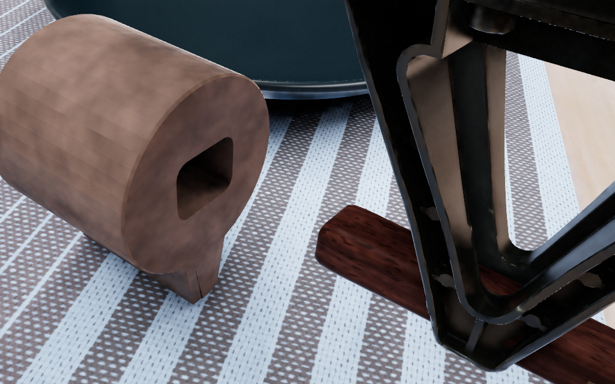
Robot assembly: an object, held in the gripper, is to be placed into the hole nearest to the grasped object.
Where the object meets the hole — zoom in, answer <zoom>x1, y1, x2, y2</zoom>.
<zoom>120, 0, 490, 370</zoom>
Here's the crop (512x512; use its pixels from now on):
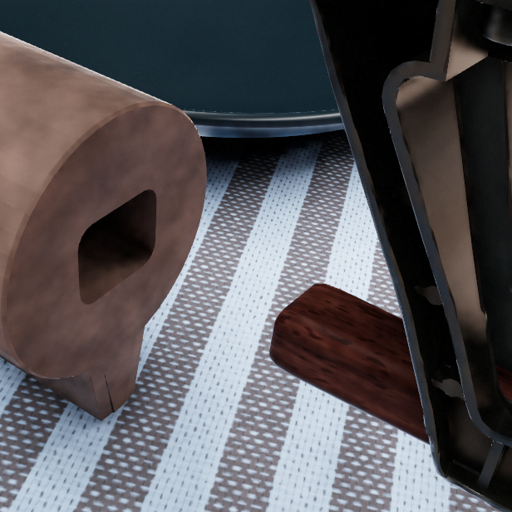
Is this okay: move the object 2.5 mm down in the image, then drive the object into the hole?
No. Twist the object 7° counterclockwise, as seen from its back end. Then make that move, and slide it straight in.
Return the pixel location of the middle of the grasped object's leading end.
(290, 318)
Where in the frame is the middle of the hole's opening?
(119, 246)
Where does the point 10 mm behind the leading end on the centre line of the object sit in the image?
(345, 345)
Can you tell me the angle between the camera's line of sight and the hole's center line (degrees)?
59
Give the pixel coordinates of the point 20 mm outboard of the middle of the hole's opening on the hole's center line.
(212, 295)
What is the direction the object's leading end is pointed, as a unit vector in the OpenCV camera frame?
[-0.83, -0.40, 0.40]
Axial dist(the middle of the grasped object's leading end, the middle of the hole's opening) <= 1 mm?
No
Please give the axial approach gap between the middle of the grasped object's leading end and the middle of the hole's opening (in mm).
33.3
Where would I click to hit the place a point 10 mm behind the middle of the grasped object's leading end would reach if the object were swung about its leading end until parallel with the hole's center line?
(345, 346)
